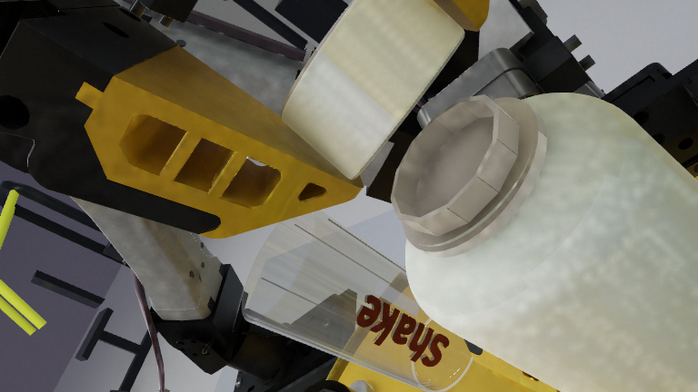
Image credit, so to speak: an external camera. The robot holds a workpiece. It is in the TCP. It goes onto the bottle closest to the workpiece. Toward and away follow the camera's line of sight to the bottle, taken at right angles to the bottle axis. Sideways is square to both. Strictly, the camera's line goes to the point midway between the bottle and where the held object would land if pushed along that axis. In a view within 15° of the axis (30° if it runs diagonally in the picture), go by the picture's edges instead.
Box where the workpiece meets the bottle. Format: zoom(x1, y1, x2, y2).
zoom(240, 0, 570, 330)
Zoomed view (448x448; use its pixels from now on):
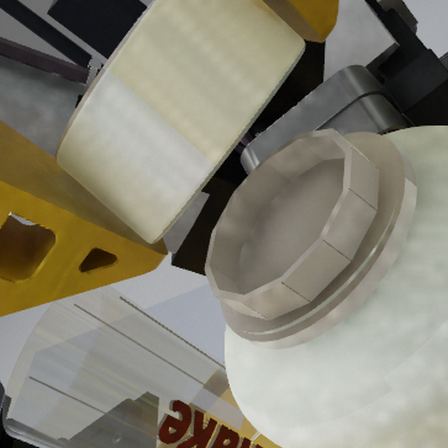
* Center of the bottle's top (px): (271, 214)
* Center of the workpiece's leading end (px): (229, 150)
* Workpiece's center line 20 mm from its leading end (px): (140, 79)
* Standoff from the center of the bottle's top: 12 mm
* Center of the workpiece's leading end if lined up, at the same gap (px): (222, 178)
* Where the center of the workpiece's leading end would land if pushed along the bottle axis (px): (276, 185)
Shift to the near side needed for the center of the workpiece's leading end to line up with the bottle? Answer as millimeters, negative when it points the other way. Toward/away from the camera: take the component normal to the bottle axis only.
+5
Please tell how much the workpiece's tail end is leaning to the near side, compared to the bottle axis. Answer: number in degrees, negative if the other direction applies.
-21.1
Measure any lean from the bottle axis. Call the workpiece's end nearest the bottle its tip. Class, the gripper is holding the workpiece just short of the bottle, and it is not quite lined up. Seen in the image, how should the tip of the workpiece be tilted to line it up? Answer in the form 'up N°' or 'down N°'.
up 1.9°
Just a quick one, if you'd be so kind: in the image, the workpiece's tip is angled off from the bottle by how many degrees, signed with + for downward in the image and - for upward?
+1.9°
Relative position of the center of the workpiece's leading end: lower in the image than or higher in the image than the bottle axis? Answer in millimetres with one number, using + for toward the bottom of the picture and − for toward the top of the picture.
-5
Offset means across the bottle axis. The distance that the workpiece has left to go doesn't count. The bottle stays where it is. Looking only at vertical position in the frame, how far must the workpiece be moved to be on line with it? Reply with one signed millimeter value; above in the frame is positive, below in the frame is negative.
-5 mm
